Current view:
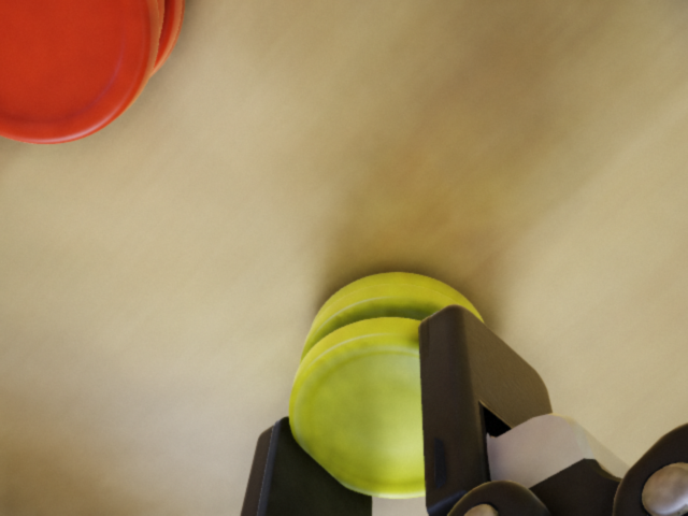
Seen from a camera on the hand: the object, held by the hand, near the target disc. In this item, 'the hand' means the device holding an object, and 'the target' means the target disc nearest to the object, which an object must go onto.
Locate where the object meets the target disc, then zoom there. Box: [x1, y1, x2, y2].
[260, 186, 590, 516]
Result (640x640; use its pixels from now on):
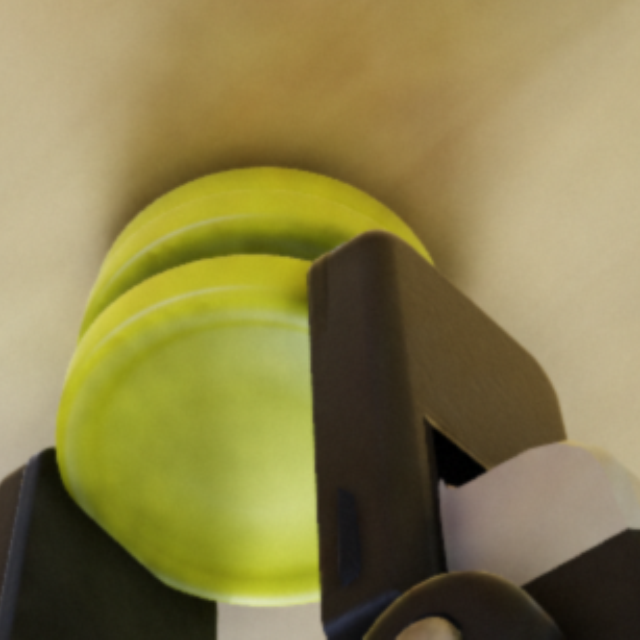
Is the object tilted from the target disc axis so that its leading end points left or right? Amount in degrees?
0 degrees
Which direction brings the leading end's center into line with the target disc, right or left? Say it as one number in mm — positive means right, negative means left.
0.3
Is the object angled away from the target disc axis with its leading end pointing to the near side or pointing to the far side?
Near side
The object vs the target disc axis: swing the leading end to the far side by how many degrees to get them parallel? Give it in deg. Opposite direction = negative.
4
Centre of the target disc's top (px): [263, 386]
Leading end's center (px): [258, 415]
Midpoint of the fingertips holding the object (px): [268, 426]
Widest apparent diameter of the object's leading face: 394 px
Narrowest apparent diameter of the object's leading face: 313 px
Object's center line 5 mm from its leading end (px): [256, 455]
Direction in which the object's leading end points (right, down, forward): [0.09, -0.47, 0.88]
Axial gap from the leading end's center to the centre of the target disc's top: 3.7 mm
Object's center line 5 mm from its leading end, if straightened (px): [256, 452]
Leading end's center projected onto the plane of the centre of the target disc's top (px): [259, 389]
